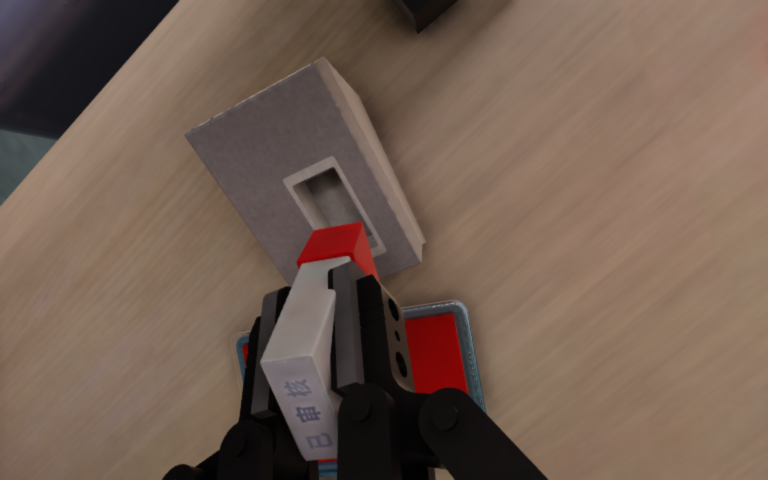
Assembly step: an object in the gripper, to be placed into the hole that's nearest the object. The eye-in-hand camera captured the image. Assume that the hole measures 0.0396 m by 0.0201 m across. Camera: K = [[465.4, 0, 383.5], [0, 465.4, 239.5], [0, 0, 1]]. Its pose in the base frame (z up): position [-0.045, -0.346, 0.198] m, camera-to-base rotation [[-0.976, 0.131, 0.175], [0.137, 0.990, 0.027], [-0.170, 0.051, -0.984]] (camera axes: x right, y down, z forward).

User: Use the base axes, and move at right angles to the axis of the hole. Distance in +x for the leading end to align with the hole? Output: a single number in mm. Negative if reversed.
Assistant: 9.8
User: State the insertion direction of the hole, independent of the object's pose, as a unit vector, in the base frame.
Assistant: [0.01, -0.44, -0.90]
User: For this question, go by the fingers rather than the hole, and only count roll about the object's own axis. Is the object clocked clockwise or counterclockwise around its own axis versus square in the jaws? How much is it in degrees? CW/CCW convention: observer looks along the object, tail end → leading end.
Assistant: Clockwise, 12 deg
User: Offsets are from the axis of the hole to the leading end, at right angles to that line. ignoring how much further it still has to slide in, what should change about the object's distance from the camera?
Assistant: make it closer
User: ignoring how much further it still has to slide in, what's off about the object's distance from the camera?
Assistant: it's too far
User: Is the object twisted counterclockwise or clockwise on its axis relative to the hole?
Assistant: Clockwise
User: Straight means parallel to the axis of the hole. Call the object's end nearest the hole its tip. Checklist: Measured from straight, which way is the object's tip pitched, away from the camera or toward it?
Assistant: The tip is pitched 2° away from the camera.
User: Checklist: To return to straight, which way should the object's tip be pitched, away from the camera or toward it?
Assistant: The tip should be pitched 2° toward the camera.
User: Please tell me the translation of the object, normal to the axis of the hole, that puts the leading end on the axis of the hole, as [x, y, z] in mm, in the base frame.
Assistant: [9.8, -6.4, 3.3]
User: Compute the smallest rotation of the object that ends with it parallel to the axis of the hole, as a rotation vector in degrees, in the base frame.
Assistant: [-2, -1, 0]
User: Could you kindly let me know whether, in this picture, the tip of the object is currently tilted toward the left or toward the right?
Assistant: The tip is tilted toward the right.
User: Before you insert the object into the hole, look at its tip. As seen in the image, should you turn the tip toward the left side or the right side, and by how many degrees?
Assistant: The left side, 2 degrees
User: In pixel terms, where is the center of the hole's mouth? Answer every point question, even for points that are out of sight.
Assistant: (336, 216)
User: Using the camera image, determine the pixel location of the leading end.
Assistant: (351, 272)
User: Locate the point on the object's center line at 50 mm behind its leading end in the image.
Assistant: (321, 368)
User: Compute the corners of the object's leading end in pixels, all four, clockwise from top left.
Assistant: (312, 230), (362, 220), (388, 311), (342, 317)
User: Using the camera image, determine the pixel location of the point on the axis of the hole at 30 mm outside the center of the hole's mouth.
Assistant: (322, 252)
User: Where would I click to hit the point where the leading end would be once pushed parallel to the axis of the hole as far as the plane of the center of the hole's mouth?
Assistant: (362, 228)
